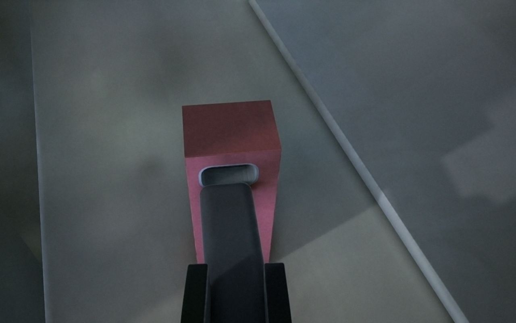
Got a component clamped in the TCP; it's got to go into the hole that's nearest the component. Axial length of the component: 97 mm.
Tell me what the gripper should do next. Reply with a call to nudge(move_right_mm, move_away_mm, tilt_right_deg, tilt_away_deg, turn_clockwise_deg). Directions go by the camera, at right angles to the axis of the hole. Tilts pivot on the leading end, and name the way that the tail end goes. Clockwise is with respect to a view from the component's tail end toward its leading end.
nudge(2.4, -7.0, 0, 1, 0)
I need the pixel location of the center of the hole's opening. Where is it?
(228, 176)
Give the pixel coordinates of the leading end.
(225, 188)
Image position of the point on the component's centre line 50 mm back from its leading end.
(237, 289)
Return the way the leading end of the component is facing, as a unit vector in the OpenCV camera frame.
[-0.14, -0.75, 0.65]
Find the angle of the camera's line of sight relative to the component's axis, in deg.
52°
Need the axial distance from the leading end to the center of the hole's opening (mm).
1.3 mm
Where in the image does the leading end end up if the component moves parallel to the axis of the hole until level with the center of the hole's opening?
(224, 186)
